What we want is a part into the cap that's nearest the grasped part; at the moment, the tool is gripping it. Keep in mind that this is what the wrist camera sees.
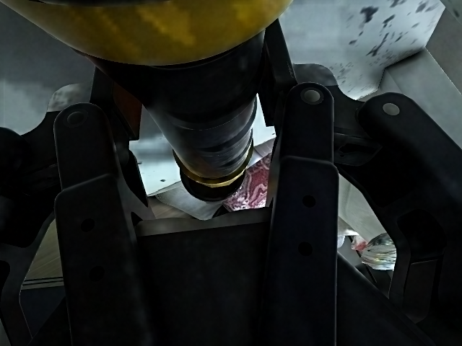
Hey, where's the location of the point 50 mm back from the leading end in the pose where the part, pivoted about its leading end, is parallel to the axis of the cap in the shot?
(215, 121)
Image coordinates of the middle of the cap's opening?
(213, 168)
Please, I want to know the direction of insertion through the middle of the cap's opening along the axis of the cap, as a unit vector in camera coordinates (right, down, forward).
[-0.05, 0.31, 0.95]
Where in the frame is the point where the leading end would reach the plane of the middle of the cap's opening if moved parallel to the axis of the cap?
(215, 164)
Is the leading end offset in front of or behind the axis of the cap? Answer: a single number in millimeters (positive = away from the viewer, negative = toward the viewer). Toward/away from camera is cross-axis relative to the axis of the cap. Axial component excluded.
3.1
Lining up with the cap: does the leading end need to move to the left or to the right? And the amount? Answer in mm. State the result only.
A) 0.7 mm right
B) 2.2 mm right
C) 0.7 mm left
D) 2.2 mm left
D
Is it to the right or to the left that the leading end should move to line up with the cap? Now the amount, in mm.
left, 2.2 mm
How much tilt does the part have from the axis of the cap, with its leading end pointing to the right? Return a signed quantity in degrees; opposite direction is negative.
4
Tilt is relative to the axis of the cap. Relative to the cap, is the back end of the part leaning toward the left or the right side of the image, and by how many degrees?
Toward the left side, 4 degrees
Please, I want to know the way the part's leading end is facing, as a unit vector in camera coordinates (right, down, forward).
[0.01, 0.22, 0.97]
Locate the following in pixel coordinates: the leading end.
(215, 156)
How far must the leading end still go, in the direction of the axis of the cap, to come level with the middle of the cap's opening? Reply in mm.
17.9 mm
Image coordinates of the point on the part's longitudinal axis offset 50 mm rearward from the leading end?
(209, 128)
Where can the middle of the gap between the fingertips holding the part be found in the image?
(193, 34)
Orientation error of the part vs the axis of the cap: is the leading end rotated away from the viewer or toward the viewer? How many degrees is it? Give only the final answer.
away, 5°
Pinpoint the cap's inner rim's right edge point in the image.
(243, 167)
